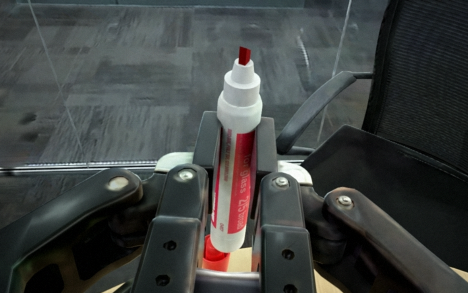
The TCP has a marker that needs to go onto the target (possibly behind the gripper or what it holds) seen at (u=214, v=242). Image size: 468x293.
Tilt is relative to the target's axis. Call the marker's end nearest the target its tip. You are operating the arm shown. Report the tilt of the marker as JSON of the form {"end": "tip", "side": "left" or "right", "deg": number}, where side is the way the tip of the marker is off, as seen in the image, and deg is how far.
{"end": "tip", "side": "left", "deg": 3}
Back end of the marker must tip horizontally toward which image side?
Left
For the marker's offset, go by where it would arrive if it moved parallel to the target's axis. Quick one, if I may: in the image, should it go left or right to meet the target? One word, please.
left
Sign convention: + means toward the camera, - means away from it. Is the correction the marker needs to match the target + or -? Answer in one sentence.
The correction is -.
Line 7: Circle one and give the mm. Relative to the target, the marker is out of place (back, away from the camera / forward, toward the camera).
Forward, toward the camera, 2 mm
